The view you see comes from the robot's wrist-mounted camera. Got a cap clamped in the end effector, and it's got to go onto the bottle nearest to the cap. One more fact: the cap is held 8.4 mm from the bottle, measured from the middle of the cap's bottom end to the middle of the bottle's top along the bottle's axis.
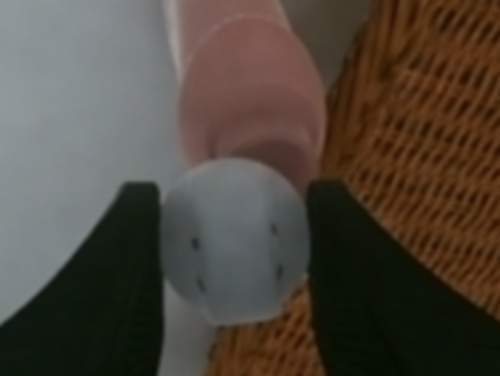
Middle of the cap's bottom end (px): (231, 232)
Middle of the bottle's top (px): (271, 174)
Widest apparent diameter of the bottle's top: 99 px
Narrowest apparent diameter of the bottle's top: 79 px
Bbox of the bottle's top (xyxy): [221, 132, 319, 214]
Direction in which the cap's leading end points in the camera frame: [0.01, -0.09, 1.00]
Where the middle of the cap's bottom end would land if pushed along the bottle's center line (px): (225, 203)
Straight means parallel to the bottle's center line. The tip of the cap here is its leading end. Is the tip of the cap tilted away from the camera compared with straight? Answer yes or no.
yes
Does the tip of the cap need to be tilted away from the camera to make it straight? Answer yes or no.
no
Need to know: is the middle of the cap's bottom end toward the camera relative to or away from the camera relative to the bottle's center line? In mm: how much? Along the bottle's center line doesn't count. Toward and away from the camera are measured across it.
Away, 4.2 mm
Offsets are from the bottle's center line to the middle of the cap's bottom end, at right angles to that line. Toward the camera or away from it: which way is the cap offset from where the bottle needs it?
Away
